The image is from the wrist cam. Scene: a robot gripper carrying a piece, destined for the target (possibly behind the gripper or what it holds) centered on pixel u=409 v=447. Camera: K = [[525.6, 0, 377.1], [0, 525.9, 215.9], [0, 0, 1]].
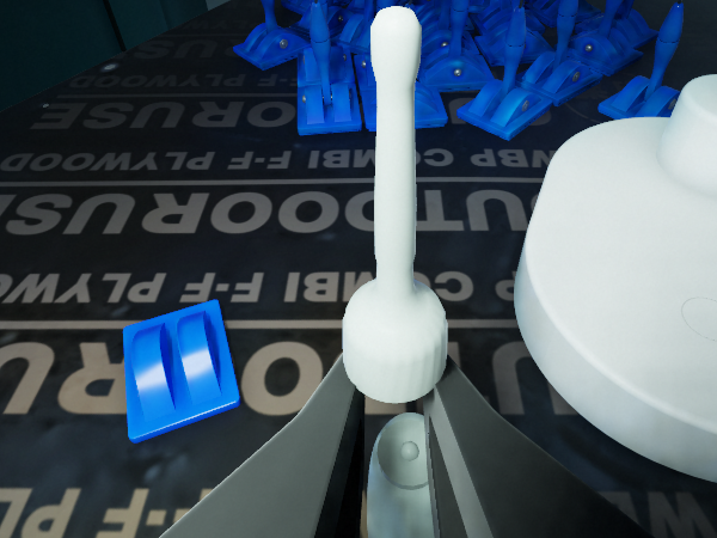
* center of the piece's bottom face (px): (394, 356)
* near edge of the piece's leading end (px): (392, 404)
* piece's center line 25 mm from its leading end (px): (395, 257)
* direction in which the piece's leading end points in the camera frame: [0.02, 0.75, 0.66]
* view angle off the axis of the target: 23°
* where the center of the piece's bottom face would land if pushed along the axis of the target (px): (394, 426)
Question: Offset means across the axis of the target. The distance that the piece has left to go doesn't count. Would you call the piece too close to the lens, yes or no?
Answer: No
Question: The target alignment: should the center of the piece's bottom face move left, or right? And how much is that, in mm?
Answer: 3.4 mm right
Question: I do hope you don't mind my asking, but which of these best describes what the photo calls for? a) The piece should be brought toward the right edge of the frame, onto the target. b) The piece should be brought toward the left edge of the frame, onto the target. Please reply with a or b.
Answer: a
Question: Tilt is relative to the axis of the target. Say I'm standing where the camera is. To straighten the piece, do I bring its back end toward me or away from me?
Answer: Toward
